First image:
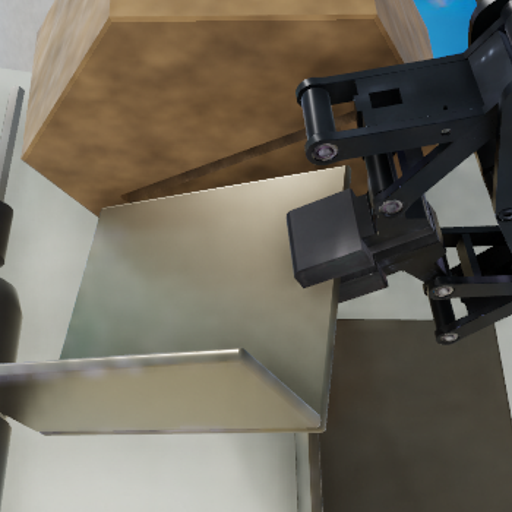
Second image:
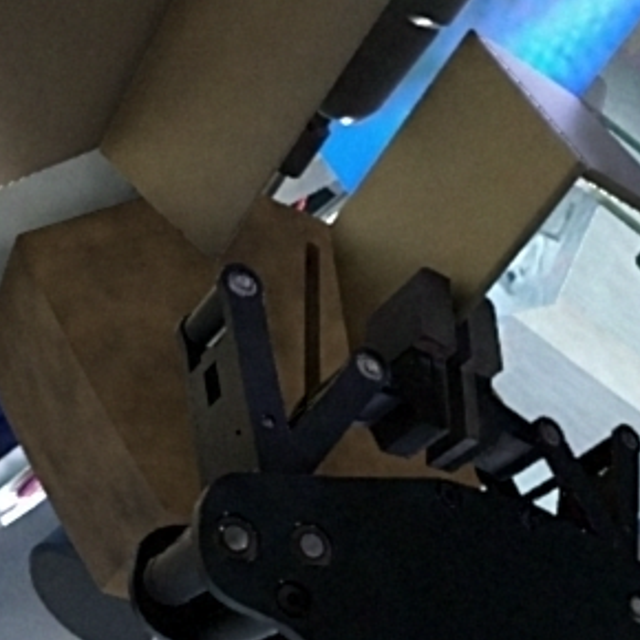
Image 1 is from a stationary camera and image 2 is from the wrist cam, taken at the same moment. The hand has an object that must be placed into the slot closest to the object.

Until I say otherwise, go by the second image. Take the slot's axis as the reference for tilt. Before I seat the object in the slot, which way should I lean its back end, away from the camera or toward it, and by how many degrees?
Toward the camera, by 10.6 degrees.
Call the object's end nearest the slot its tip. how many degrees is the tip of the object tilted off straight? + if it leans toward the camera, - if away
+10.6°
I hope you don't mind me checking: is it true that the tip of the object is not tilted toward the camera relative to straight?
No
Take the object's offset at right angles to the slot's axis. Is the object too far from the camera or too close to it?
Too far from the camera, by 6.6 mm.
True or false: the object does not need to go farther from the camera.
True
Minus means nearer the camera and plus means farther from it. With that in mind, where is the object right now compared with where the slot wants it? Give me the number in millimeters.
+6.6 mm
